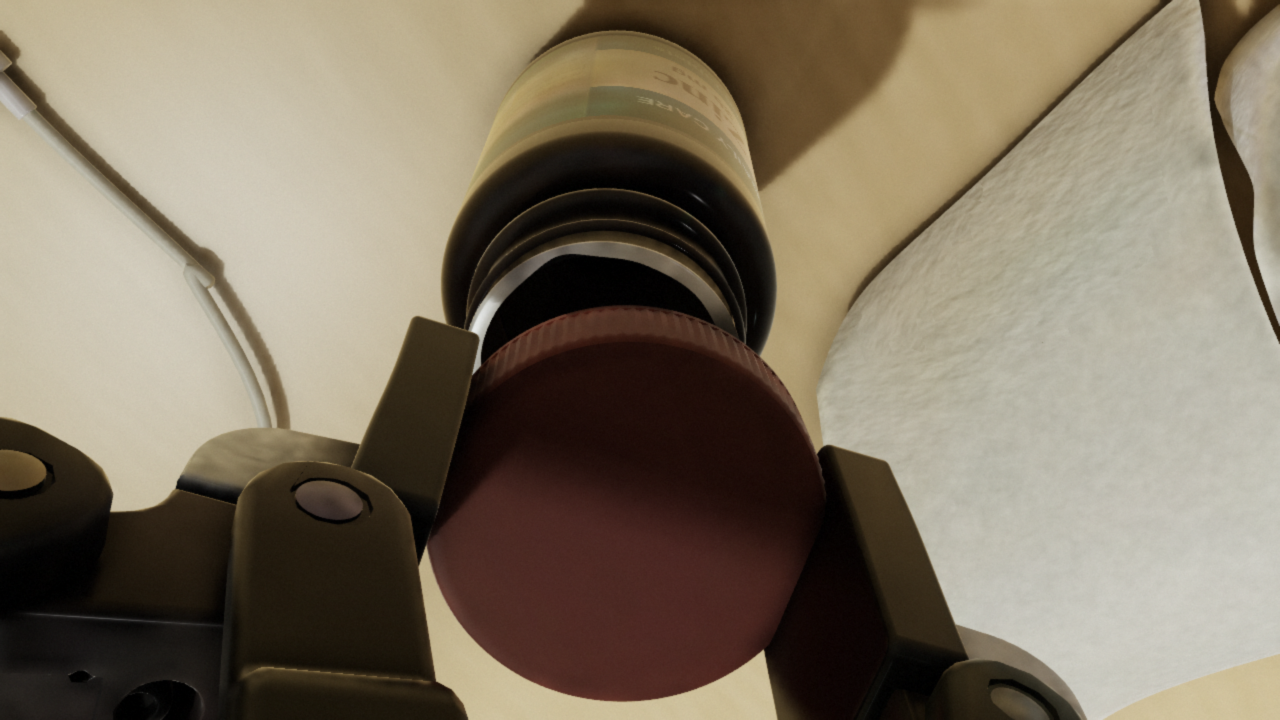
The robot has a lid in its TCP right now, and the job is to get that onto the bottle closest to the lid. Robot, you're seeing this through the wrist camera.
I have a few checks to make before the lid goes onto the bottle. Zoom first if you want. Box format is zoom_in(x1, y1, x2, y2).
zoom_in(280, 90, 910, 720)
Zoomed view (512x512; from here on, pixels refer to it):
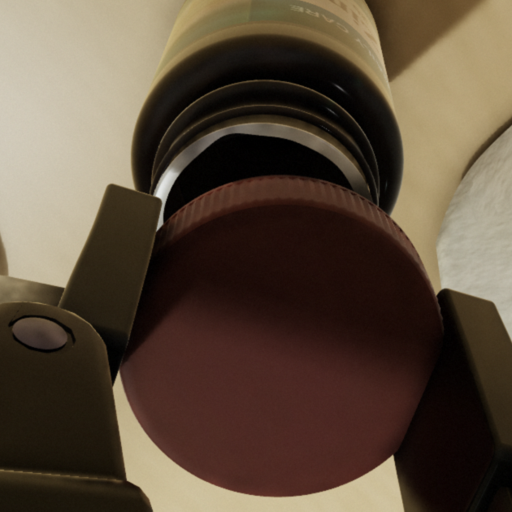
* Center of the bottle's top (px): (262, 230)
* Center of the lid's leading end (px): (279, 322)
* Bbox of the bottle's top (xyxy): [150, 124, 376, 326]
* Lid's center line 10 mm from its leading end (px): (282, 355)
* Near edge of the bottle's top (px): (267, 123)
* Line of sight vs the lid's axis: 25°
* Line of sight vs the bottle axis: 28°
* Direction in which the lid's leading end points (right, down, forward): [-0.05, -0.32, 0.95]
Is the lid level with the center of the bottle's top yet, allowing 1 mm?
No
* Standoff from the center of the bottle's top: 2.3 cm
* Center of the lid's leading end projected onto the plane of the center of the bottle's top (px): (282, 238)
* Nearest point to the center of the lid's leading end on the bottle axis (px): (256, 313)
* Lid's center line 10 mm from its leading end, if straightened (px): (278, 366)
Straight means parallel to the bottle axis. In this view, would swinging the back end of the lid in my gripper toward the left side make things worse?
No
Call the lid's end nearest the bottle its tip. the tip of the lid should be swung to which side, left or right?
right
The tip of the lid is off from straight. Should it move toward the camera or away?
toward
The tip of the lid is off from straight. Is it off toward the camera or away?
away
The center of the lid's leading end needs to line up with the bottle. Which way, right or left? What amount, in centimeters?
0.3 cm left
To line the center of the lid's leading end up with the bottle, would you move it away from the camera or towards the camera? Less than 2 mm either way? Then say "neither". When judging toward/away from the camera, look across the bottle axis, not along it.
neither
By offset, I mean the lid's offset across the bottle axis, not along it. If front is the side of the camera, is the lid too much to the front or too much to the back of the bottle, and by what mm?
Too much to the back, 1 mm.
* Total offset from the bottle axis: 0.3 cm
